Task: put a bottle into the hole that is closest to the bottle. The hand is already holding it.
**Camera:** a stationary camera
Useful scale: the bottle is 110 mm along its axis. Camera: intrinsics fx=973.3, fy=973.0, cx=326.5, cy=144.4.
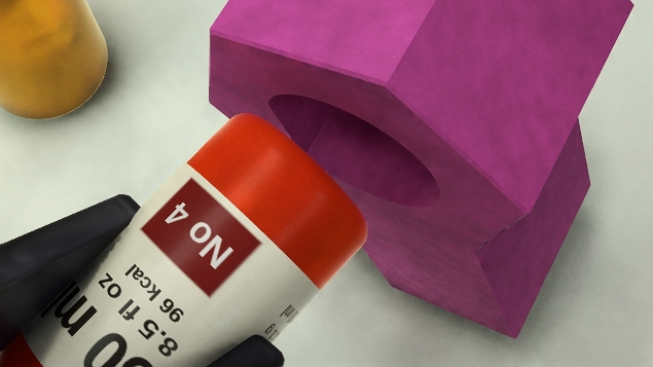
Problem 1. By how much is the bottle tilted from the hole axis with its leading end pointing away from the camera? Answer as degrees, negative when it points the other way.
-9.2
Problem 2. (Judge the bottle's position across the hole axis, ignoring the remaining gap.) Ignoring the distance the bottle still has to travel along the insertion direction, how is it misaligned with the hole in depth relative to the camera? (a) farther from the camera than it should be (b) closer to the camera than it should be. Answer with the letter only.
b
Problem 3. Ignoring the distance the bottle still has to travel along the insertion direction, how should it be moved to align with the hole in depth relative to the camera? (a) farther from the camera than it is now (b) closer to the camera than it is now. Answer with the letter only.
a
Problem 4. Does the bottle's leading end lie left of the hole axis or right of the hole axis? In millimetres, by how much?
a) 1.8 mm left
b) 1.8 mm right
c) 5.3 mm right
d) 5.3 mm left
d
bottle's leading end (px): [309, 167]
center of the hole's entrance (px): [351, 152]
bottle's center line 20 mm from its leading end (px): [231, 249]
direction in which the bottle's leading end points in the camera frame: [0.68, -0.72, 0.15]
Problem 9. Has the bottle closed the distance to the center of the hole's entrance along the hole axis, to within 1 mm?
no
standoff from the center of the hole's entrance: 9.3 mm
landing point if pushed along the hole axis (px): [334, 125]
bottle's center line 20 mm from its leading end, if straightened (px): [252, 263]
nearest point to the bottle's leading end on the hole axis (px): [327, 193]
